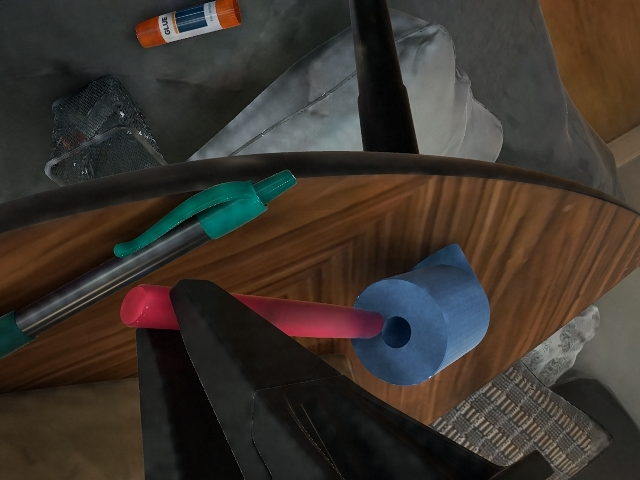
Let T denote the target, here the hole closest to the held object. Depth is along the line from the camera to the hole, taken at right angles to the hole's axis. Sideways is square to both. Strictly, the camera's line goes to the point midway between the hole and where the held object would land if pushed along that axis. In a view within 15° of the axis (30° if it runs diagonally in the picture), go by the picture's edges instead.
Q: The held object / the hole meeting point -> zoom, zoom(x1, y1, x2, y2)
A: zoom(300, 260, 450, 410)
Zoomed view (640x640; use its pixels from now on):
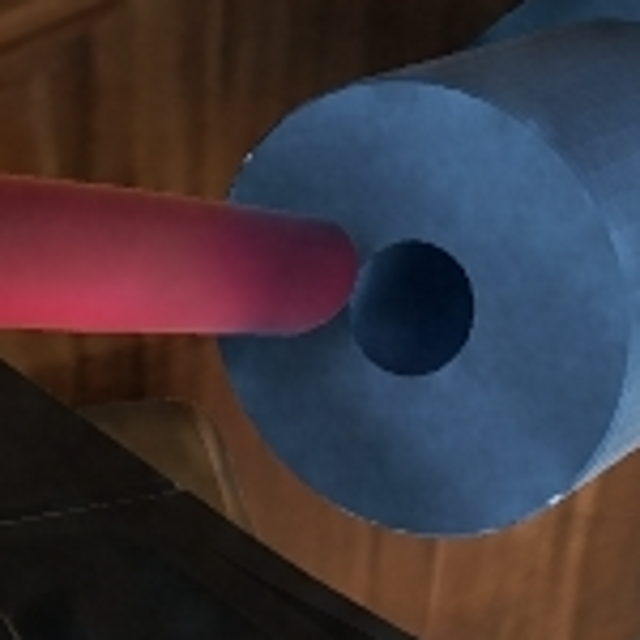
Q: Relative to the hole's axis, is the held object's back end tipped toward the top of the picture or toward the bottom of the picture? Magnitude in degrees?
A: 13.8° up
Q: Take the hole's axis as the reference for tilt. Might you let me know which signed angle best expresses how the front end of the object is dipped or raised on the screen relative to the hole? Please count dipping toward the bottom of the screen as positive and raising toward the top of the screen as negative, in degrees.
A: +13.8°
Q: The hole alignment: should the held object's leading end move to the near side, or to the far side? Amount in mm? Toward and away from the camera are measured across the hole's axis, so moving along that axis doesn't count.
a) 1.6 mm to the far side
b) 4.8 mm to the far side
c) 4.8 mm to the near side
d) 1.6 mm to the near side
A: c
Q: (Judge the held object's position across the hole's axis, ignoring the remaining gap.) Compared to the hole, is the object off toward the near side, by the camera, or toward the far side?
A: Toward the far side, 4.8 mm.
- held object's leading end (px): (322, 272)
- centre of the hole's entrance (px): (410, 308)
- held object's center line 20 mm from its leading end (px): (172, 259)
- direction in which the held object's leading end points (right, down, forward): [0.60, 0.15, 0.79]
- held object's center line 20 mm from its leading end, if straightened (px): (194, 324)
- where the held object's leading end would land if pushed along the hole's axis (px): (332, 268)
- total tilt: 13.8°
